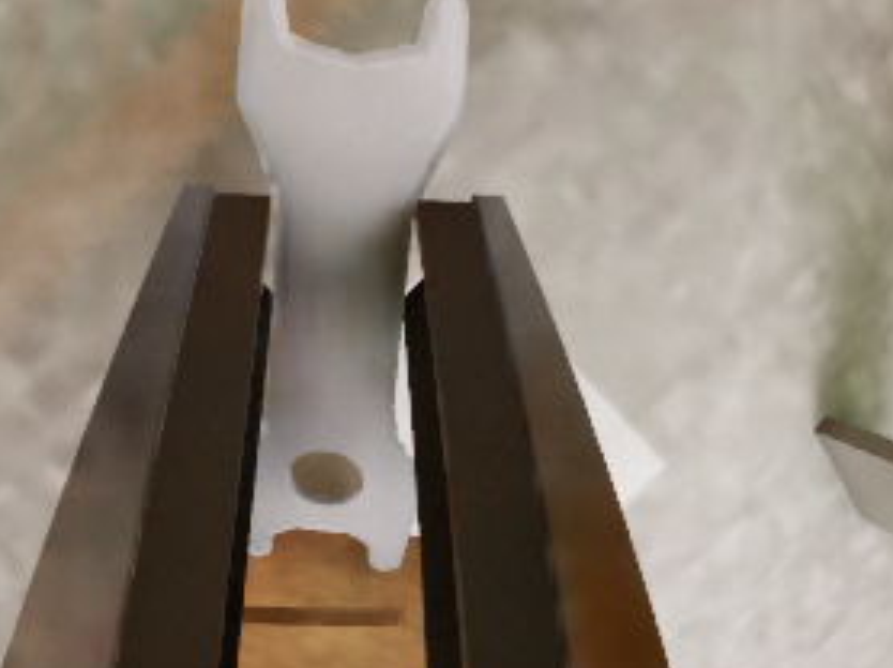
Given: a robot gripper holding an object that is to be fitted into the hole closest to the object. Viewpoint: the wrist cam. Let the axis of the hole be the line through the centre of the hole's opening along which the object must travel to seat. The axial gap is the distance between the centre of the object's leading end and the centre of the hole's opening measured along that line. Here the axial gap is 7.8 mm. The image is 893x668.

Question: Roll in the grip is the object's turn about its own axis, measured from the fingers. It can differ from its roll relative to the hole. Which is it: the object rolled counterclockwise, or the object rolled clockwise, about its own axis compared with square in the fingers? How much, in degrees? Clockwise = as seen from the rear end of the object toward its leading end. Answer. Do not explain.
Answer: clockwise, 6°
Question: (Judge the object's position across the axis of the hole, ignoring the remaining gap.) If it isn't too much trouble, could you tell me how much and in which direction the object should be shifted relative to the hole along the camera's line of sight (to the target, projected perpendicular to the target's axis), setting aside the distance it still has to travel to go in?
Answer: 8.4 mm toward the camera
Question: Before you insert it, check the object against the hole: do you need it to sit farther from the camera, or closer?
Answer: Closer
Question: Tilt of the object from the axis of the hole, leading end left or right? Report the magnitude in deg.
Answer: left, 1°
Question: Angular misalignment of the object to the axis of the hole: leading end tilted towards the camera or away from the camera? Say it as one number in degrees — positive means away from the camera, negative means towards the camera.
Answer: -8
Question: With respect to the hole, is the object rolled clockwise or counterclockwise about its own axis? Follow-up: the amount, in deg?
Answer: clockwise, 7°
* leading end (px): (319, 561)
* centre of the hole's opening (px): (317, 616)
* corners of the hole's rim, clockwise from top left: (228, 604), (404, 607), (405, 625), (226, 622)
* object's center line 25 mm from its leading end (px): (326, 472)
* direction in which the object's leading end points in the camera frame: [-0.03, 0.89, 0.46]
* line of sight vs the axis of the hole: 26°
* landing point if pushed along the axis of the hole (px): (318, 580)
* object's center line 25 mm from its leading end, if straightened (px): (324, 488)
